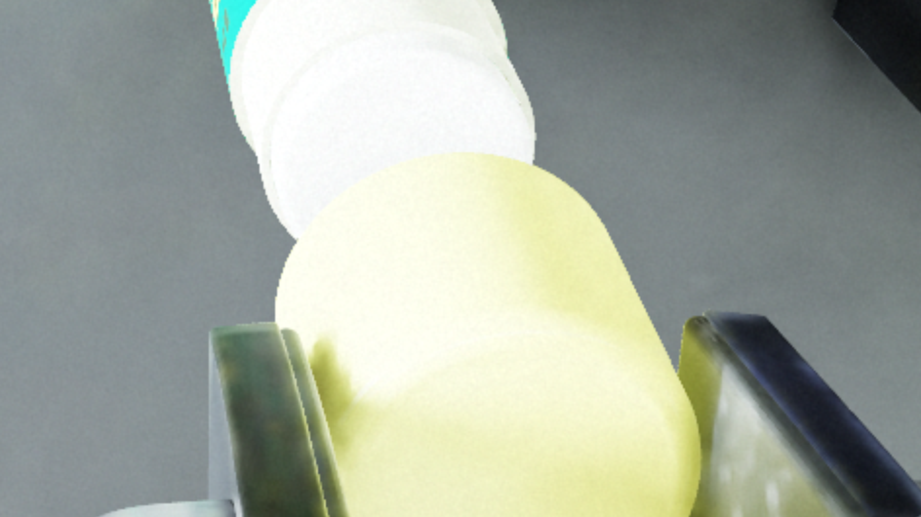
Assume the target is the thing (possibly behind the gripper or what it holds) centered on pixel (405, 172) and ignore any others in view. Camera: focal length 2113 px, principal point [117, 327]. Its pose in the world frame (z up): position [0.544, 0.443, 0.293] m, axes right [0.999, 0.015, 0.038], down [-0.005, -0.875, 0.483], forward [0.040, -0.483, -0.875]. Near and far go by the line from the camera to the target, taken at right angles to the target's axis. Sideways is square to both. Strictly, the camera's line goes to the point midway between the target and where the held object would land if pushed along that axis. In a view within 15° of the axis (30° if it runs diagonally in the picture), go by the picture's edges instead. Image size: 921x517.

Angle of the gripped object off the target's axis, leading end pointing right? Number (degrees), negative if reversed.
1
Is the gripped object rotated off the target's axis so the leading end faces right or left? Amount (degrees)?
1° right
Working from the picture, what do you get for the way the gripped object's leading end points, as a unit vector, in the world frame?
[0.01, 0.01, -1.00]
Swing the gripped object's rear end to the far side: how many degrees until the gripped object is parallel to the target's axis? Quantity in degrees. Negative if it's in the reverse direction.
-1
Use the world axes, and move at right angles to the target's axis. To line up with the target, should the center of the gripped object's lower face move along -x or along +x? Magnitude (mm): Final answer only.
1.0 mm -x
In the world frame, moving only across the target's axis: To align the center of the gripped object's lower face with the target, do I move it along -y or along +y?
+y
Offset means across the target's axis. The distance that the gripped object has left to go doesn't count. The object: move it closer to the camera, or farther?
Closer
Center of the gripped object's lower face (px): [447, 308]
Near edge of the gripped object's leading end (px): [393, 163]
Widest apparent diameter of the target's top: 263 px
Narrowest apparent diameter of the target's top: 231 px
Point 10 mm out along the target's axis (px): [422, 217]
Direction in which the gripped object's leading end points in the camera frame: [-0.03, -0.50, 0.87]
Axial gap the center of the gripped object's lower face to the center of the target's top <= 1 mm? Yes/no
No
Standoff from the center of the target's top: 19.3 mm
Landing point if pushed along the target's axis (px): [412, 213]
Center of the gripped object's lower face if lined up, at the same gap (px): [440, 264]
